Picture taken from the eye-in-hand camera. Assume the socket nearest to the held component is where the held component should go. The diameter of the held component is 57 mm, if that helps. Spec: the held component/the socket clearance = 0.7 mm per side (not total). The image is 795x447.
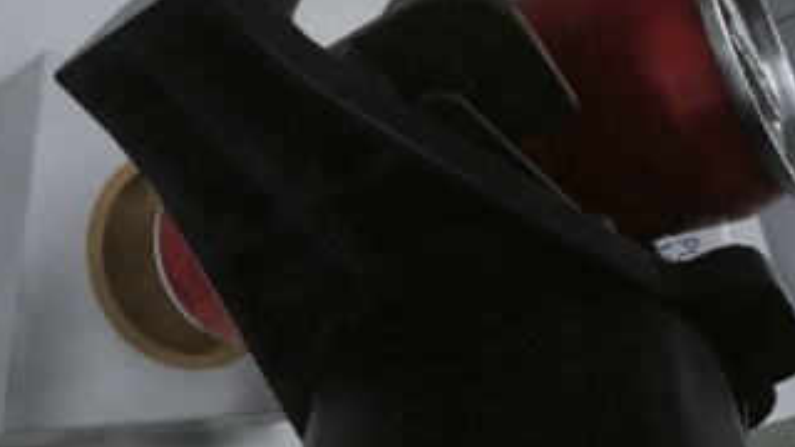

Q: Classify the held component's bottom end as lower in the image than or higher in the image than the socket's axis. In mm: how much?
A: lower, 2 mm
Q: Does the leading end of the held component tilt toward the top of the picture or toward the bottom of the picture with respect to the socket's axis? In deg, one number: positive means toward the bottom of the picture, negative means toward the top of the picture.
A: -0.7
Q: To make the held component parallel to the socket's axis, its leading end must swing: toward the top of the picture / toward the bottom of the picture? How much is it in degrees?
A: down, 0.7°
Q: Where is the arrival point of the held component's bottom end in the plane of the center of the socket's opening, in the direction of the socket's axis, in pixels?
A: [185, 266]
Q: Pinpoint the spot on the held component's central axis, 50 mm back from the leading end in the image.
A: [370, 196]
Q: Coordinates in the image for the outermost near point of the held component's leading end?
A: [157, 278]
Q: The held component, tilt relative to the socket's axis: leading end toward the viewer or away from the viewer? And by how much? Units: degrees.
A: 0.0°
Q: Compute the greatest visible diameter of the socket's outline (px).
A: 200 px
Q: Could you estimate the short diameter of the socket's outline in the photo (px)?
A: 172 px
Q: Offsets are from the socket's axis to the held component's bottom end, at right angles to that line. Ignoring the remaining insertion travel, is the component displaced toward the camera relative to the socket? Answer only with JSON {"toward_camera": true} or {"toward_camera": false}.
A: {"toward_camera": true}
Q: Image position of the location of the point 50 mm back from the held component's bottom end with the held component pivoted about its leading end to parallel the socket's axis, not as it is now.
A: [369, 194]
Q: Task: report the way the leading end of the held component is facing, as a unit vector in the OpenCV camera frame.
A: [-0.82, 0.33, 0.46]
